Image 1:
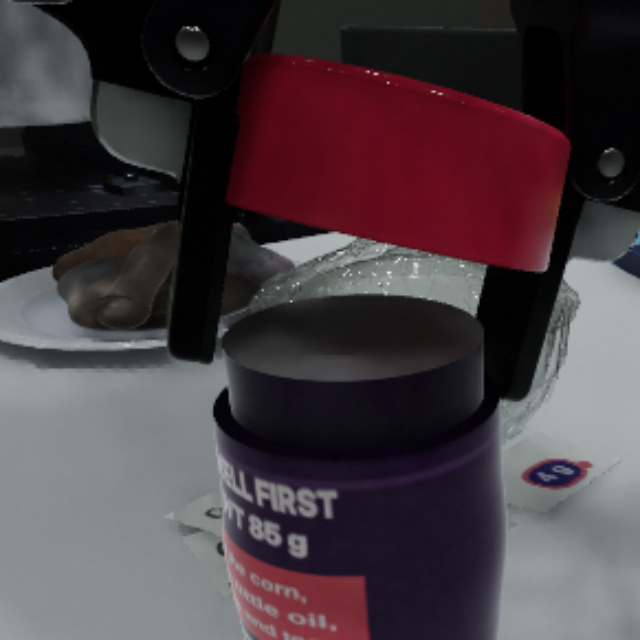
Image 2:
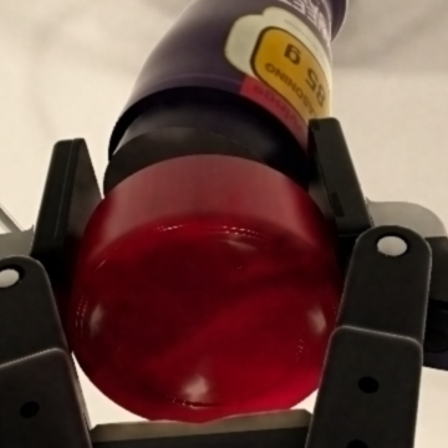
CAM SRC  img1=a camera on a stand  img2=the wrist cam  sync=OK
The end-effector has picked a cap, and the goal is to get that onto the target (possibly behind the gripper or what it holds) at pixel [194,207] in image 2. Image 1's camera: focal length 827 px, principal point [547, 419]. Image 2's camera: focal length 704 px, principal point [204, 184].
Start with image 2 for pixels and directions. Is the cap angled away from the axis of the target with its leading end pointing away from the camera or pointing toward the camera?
Away

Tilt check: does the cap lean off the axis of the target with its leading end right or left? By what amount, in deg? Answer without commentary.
11° left

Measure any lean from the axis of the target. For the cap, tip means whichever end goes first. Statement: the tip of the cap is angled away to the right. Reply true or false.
false
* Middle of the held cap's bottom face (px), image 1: [391, 236]
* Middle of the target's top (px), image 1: [356, 331]
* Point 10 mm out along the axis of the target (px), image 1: [352, 272]
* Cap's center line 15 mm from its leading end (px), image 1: [408, 139]
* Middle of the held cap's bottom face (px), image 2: [207, 265]
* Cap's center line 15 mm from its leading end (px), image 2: [208, 315]
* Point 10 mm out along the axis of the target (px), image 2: [183, 239]
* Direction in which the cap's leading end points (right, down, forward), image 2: [-0.01, -0.50, 0.86]
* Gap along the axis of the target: 15.6 mm
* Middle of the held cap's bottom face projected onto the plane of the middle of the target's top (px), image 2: [223, 214]
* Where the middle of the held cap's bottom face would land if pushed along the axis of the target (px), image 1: [395, 330]
